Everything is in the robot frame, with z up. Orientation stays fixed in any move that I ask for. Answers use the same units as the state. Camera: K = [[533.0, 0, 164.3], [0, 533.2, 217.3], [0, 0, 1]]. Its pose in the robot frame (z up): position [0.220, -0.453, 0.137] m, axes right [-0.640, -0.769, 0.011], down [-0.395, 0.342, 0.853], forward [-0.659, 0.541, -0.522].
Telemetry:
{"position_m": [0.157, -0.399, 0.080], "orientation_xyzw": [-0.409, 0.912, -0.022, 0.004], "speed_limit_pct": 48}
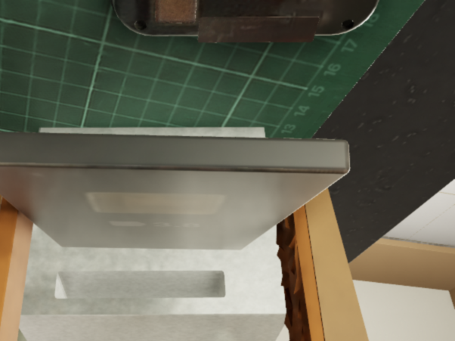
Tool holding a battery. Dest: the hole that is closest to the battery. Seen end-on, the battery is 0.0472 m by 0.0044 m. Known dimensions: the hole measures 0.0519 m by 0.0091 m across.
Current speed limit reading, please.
48%

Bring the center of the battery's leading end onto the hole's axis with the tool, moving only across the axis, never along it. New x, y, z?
[0.159, -0.396, 0.079]

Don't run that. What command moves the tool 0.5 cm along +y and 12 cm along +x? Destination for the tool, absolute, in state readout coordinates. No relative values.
[0.277, -0.394, 0.080]
